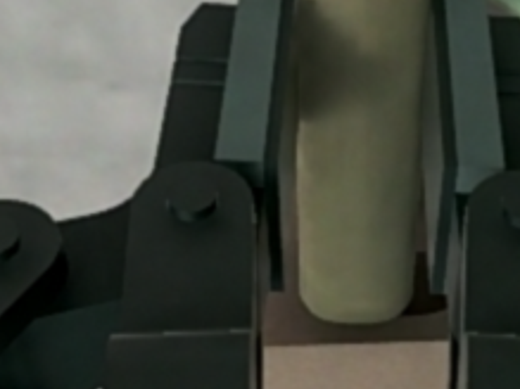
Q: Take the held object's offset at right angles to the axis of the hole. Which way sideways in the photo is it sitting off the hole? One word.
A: left
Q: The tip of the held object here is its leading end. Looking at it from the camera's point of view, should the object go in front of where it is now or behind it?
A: behind
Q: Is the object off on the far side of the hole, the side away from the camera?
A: No
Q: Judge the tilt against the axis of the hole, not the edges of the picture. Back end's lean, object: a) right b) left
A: a
